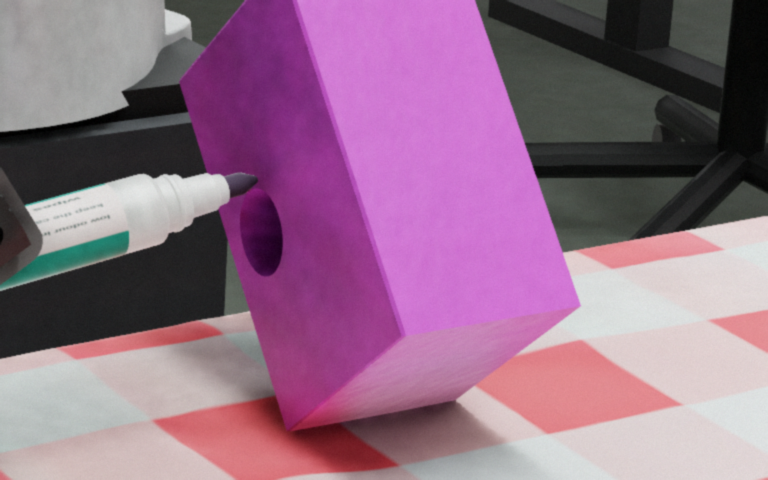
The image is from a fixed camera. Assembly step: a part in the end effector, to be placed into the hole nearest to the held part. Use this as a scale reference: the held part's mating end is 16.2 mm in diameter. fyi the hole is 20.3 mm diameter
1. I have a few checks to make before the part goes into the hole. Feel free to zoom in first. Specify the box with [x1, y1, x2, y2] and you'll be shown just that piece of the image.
[10, 0, 360, 350]
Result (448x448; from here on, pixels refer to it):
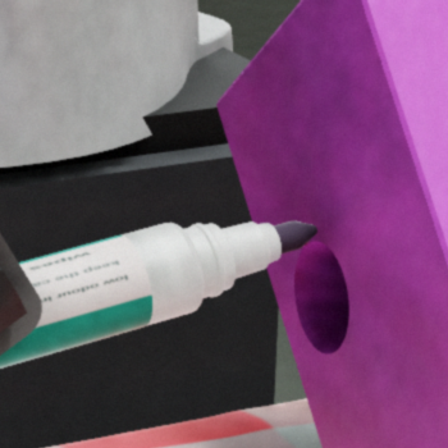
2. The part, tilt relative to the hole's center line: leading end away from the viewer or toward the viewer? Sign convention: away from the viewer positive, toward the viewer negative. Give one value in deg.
-3
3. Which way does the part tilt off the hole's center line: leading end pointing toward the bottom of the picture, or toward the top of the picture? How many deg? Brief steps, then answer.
Leading end at (316, 229)
50 mm back along its center line: (57, 301)
If it were straight, that would be at (56, 262)
The difference has a component of 39.0 px toward the bottom of the picture
At about 5.9 px/mm, that's 39.0 / 5.9 = 6.6 mm
Its tail end leans asin(6.6 / 50) = 8° that way, so its leading end points toward the top of the picture
Answer: up, 8°
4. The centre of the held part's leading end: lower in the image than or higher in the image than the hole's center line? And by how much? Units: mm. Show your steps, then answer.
Leading end at (316, 229), hole at (321, 297)
Gap along the axis ≈ 1.5 mm
Pushed straight in, it lands at (323, 228)
Its miss has a component of 68.6 px toward the top of the picture
Scale that way ≈ 5.63 px/mm
Offset = 68.6 / 5.63 = 12.2 mm
Answer: higher, 12.2 mm
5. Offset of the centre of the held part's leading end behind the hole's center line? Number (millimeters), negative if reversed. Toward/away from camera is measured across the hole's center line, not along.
-4.4
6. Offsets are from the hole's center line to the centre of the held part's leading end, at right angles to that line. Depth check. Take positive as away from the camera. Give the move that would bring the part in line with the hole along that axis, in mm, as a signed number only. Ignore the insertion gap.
+4.4
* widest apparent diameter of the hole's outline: 113 px
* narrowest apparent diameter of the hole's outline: 53 px
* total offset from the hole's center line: 12.9 mm
